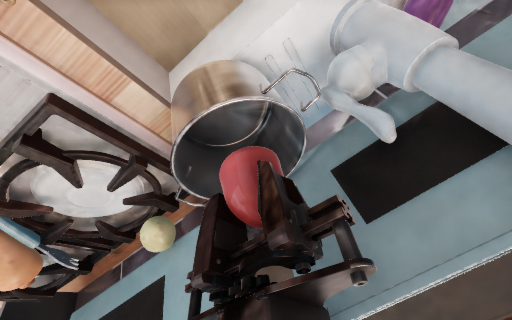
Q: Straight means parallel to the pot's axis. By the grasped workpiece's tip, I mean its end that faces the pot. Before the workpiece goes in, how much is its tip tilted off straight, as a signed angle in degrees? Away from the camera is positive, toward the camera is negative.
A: -4°

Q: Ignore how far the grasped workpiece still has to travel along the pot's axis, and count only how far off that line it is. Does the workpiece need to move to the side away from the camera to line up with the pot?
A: No

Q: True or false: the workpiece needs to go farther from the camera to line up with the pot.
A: False
